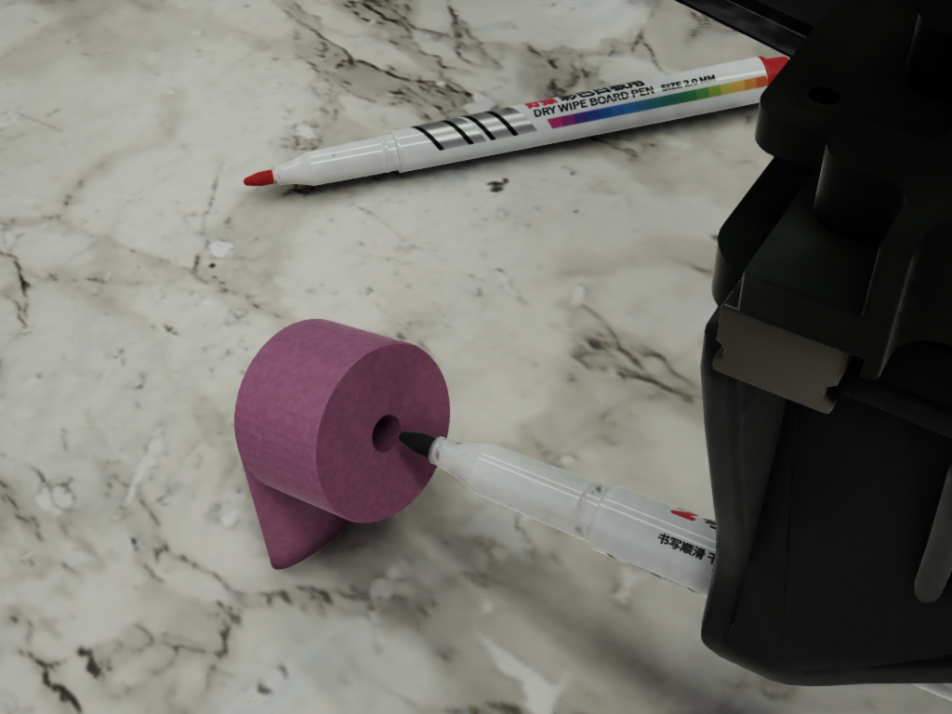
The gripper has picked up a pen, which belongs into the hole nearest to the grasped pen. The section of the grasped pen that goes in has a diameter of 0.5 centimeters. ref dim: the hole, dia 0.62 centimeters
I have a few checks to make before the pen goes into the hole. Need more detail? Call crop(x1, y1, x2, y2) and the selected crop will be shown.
crop(310, 320, 570, 580)
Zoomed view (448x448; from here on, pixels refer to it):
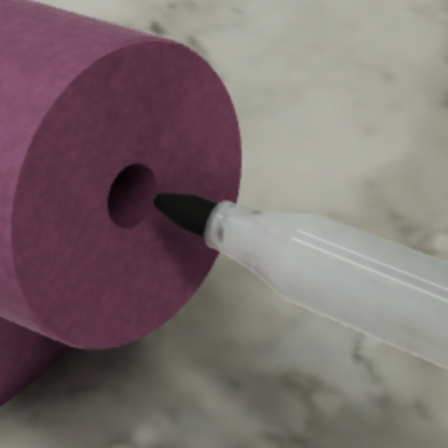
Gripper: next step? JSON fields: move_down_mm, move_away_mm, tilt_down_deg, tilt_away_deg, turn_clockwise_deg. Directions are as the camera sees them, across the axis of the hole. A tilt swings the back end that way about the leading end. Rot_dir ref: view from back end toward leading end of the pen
{"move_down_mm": 0.5, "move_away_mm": -0.1, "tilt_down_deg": -2, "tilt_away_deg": -14, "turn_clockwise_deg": 0}
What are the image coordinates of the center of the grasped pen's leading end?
[155, 198]
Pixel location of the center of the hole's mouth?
[132, 196]
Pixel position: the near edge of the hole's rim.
[110, 188]
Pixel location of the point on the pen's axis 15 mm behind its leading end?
[293, 253]
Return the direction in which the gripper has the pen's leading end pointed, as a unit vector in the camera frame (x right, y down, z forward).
[-0.84, -0.30, 0.45]
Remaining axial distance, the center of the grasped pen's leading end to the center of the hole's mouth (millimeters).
2.7 mm
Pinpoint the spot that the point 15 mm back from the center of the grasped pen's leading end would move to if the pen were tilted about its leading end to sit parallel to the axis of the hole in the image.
[274, 240]
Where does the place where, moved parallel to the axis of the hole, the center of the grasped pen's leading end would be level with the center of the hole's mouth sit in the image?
[134, 191]
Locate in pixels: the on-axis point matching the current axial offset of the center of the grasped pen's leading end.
[152, 203]
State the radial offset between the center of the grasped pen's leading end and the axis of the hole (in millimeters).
0.5 mm
